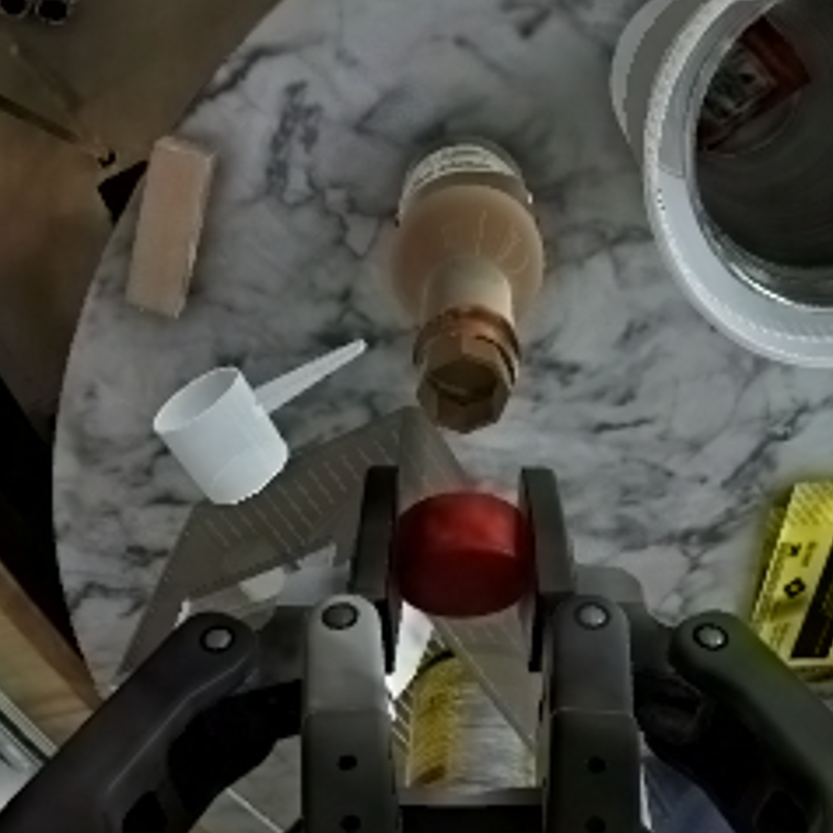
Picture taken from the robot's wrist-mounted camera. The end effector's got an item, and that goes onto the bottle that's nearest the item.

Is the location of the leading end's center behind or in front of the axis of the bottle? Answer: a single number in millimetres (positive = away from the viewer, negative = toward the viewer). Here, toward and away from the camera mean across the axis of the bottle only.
9.4
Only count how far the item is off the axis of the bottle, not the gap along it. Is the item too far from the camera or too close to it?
Too far from the camera, by 9.4 mm.
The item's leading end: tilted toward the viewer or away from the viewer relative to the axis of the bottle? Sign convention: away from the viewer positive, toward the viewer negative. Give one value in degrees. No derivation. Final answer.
-13
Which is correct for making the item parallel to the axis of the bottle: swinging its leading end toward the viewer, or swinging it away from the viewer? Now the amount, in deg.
Away, 13°
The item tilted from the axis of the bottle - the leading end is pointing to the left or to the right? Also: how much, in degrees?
0°
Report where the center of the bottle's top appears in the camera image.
(462, 394)
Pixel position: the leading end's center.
(460, 531)
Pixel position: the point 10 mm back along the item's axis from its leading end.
(459, 573)
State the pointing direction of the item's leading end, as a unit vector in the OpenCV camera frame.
[0.04, -0.75, 0.66]
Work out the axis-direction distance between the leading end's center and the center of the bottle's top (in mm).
36.4 mm
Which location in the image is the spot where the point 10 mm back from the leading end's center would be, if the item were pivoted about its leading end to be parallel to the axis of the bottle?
(459, 565)
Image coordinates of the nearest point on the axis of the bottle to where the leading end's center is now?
(461, 492)
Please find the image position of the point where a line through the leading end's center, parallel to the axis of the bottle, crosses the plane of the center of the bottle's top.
(461, 429)
